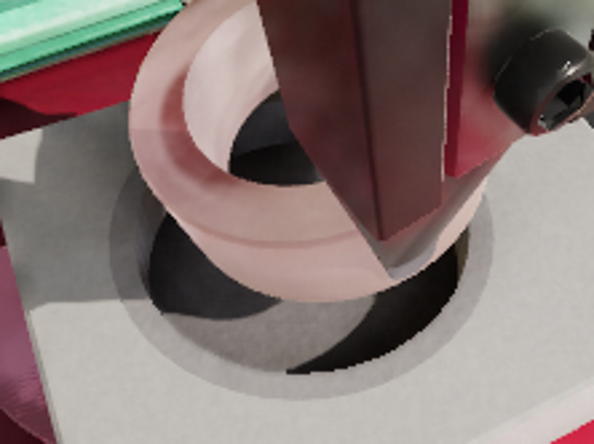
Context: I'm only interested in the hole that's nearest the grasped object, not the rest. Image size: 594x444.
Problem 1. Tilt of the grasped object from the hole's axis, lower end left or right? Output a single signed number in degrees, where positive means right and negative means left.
+11
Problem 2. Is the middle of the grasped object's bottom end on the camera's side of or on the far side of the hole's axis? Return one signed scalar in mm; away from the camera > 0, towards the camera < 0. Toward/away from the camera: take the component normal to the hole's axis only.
+5
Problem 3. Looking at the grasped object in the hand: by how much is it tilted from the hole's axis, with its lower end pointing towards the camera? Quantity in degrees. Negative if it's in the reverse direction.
-9
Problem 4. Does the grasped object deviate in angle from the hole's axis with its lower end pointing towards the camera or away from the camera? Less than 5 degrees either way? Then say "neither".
away
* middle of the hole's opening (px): [302, 216]
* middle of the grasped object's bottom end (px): [329, 154]
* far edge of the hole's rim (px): [303, 99]
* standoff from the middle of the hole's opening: 7 mm
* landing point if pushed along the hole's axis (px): [329, 186]
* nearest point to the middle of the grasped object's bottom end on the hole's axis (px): [301, 185]
